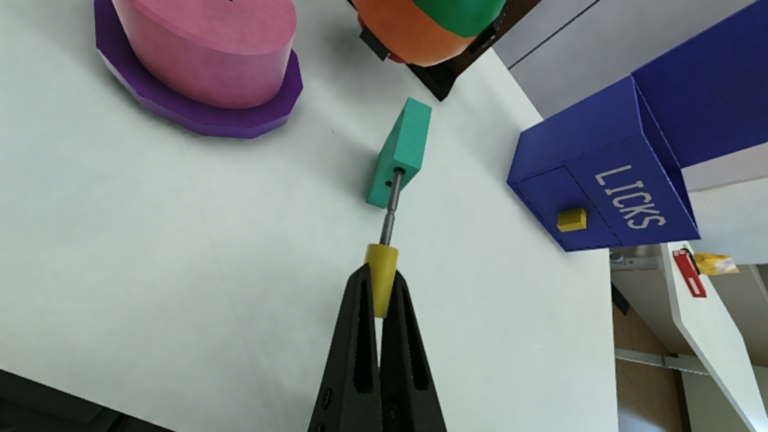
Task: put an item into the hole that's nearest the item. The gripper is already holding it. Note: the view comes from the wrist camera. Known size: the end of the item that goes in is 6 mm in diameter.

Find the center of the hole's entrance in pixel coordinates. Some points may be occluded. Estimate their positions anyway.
x=399, y=171

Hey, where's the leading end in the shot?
x=399, y=171

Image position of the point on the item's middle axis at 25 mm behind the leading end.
x=391, y=209

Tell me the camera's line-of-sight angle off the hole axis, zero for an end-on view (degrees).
55

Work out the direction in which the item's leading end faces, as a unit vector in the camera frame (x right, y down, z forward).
[0.20, -0.94, 0.28]

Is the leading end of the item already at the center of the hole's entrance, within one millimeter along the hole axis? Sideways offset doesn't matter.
yes

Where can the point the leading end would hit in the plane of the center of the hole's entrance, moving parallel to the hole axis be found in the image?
x=399, y=170

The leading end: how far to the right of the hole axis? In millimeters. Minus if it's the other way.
0

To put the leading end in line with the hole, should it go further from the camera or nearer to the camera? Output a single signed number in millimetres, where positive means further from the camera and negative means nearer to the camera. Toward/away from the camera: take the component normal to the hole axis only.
+1

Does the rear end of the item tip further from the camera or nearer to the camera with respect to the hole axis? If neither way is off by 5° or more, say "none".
further

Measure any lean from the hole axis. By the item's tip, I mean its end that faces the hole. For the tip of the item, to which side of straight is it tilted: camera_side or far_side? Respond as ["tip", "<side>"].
["tip", "camera_side"]
